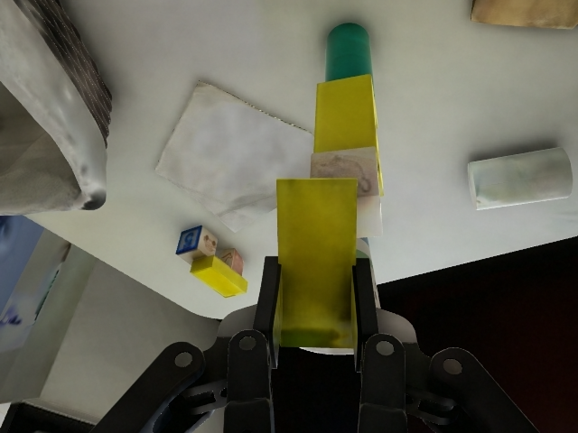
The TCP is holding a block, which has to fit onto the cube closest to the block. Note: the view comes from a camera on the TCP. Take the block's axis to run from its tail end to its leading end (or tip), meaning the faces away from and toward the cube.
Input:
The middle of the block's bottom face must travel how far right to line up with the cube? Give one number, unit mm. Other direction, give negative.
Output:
12

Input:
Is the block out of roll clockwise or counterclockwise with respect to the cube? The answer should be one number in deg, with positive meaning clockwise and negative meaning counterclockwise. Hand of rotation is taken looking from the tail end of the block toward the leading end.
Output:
9.1

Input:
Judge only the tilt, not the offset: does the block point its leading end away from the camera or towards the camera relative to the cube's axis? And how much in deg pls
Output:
away, 14.2 deg

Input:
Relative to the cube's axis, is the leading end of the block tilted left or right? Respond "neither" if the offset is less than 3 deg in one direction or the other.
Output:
neither

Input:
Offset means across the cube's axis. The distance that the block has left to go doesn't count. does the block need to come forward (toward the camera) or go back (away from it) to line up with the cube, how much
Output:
back, 2 mm

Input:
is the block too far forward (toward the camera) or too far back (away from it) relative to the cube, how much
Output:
too far forward, 2 mm

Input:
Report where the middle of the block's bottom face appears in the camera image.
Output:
(317, 241)

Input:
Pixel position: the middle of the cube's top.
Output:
(347, 219)

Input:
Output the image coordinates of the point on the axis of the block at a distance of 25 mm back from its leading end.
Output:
(316, 286)

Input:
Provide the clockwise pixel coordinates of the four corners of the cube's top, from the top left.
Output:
(307, 201), (379, 194), (384, 236), (319, 241)

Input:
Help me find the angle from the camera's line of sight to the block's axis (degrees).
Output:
41.0 deg

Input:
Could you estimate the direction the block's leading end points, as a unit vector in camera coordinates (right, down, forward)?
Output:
[0.07, -0.61, 0.79]

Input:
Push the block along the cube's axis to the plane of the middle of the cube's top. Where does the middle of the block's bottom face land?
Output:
(318, 216)

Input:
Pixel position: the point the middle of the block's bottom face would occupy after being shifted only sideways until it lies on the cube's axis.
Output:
(347, 244)

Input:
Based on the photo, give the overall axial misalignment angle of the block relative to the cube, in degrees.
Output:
14.2 deg
